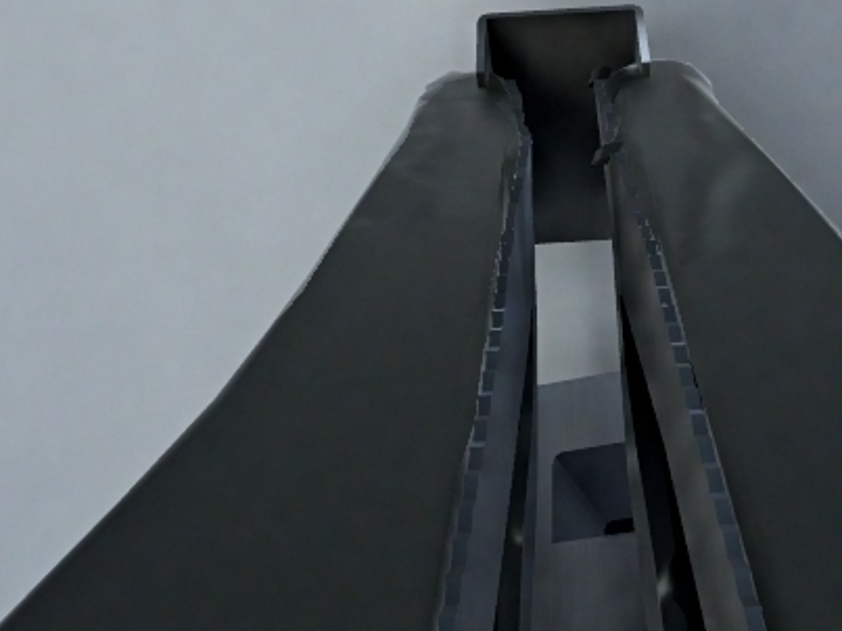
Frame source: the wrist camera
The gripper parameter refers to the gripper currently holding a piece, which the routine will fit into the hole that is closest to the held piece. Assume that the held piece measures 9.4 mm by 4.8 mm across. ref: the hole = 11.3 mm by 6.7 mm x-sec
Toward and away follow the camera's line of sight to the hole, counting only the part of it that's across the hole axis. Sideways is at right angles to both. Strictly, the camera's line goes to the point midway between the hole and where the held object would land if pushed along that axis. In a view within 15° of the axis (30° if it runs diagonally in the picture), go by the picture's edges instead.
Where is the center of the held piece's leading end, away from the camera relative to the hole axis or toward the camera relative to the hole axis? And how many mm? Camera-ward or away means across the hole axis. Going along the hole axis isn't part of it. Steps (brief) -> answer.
Leading end at [576, 265], hole at [627, 485]
Gap along the axis ≈ 14.1 mm
Pushed straight in, it lands at [635, 367]
Its miss has a component of 93.0 px away from the camera
Scale that way ≈ 11.98 px/mm
Offset = 93.0 / 11.98 = 7.8 mm
So: 7.8 mm away
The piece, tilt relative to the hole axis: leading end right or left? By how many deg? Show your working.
Leading end at [576, 265]
20 mm back along its center line: [562, 50]
If it were straight, that would be at [463, 68]
The difference has a component of 91.8 px right
At about 17.72 px/mm, that's 91.8 / 17.72 = 5.2 mm
Its tail end leans asin(5.2 / 20) = 15° that way, so its leading end points left
So: 15° left
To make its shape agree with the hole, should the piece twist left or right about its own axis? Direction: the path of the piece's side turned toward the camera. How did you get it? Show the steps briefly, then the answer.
Across its leading end, its midline runs from [508, 269] to [645, 261]
Matched to the hole, that would run from [508, 267] to [645, 263]
So it's rolled about 2° right
So: left
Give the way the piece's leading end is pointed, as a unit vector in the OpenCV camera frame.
[0.05, 0.71, 0.70]
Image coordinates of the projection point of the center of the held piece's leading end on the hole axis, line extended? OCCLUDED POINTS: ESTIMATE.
[561, 389]
